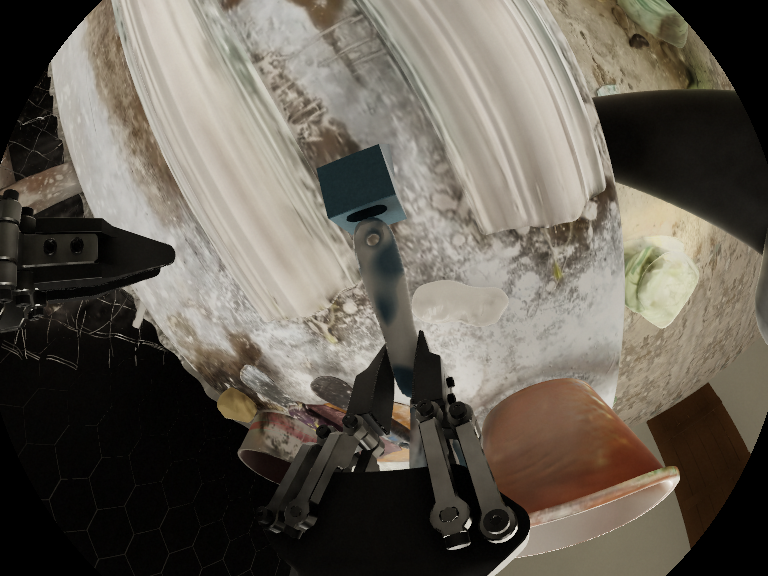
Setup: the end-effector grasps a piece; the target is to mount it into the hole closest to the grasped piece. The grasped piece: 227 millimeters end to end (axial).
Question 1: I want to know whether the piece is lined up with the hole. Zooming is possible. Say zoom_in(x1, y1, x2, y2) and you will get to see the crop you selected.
zoom_in(260, 160, 480, 380)
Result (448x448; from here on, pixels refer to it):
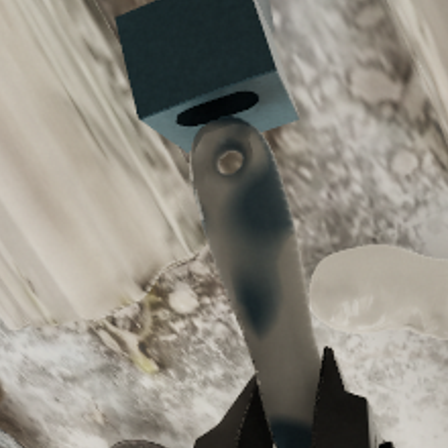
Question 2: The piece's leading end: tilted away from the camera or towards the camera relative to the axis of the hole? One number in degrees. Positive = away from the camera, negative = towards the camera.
5
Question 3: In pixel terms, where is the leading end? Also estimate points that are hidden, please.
(218, 121)
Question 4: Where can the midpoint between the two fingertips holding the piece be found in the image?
(299, 360)
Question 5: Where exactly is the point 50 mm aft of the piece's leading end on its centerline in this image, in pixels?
(265, 278)
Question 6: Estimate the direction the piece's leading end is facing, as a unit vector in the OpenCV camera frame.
[-0.28, -0.94, 0.18]
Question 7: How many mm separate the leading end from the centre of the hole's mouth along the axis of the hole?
3.0 mm
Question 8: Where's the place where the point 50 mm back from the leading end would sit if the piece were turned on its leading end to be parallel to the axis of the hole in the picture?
(264, 281)
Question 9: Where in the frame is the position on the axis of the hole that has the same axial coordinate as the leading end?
(220, 118)
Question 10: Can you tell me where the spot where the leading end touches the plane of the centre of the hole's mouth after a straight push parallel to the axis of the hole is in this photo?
(216, 112)
